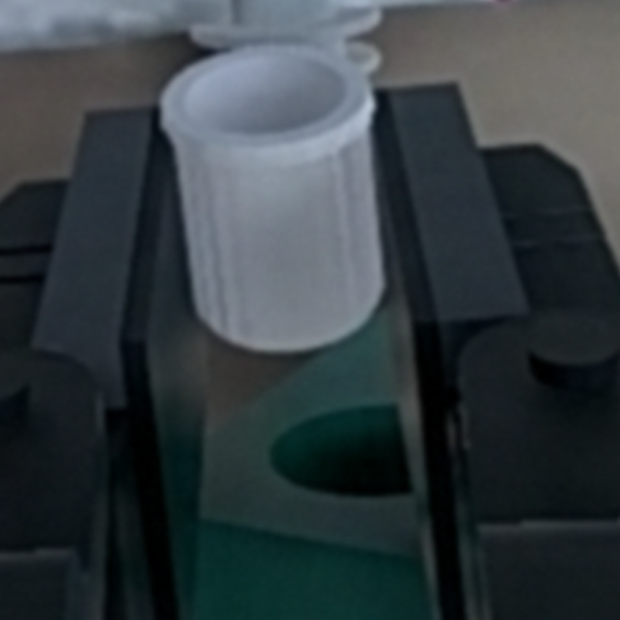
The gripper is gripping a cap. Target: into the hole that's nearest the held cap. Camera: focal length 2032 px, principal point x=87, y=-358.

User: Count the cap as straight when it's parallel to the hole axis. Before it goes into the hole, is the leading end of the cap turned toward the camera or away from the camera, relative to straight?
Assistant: away

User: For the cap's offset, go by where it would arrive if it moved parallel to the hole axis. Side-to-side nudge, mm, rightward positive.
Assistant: 5.5 mm

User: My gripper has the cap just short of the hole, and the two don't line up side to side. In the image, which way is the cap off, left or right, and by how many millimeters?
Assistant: Left, 5.5 mm

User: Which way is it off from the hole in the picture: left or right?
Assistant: Left
